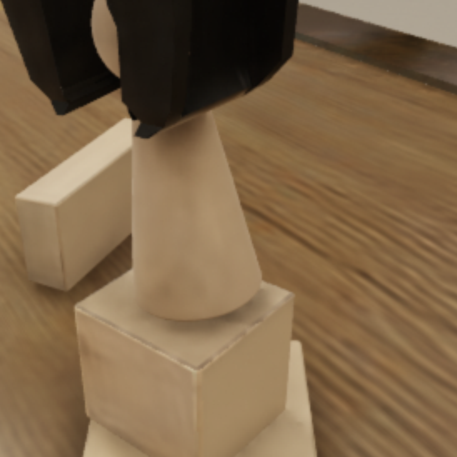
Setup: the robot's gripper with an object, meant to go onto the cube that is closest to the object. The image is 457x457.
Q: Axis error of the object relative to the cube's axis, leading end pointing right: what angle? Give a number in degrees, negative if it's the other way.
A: 6
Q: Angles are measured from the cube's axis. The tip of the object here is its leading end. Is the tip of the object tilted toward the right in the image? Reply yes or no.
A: yes
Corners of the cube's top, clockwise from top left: (70, 305), (169, 242), (297, 292), (198, 371)
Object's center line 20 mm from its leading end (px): (182, 191)
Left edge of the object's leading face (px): (133, 292)
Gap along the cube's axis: 2 mm
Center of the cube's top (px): (182, 299)
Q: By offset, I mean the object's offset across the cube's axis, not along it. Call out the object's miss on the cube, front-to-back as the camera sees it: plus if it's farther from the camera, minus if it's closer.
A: +2 mm
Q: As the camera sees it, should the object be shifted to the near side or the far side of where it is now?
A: the near side
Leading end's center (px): (196, 284)
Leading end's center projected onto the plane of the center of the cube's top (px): (196, 292)
